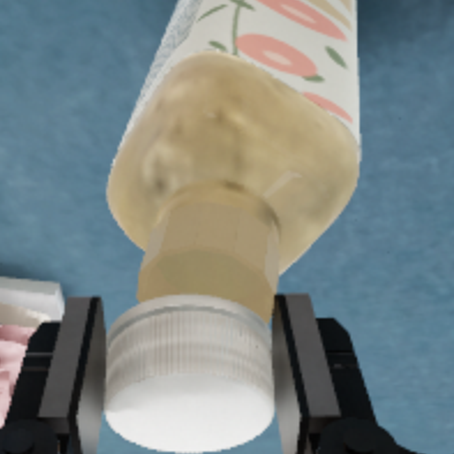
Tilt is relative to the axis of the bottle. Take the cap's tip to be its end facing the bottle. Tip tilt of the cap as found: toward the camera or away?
As found, the tip is tilted 6° toward the camera.
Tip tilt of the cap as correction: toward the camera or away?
As correction, the tip should be tilted 6° away from the camera.
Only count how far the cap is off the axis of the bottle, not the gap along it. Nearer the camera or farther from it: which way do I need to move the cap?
Nearer the camera.
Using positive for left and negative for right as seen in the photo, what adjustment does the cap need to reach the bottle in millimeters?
-1.5 mm
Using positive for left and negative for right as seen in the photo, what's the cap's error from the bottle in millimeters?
+1.5 mm
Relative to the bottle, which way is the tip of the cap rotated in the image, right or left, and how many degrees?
Left, 10 degrees
